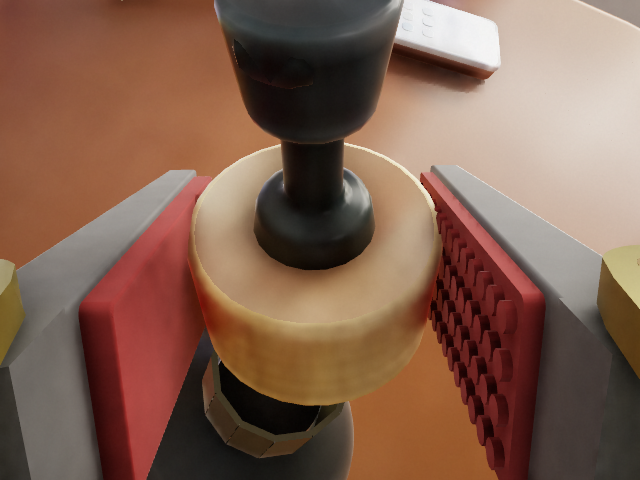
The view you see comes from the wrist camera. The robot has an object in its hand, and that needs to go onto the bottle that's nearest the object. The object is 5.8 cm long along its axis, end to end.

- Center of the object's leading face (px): x=316, y=307
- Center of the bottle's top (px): x=282, y=367
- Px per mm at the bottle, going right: 4.4
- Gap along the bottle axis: 34.5 mm
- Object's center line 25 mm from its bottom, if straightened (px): x=364, y=236
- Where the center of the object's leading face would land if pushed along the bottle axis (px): x=274, y=368

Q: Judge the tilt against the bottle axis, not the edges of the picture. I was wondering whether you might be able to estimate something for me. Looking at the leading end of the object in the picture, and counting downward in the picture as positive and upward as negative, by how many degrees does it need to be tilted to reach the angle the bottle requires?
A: -10°

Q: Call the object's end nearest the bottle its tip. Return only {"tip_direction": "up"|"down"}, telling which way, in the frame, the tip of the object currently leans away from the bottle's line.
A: {"tip_direction": "down"}

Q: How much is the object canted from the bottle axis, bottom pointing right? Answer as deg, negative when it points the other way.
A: 16
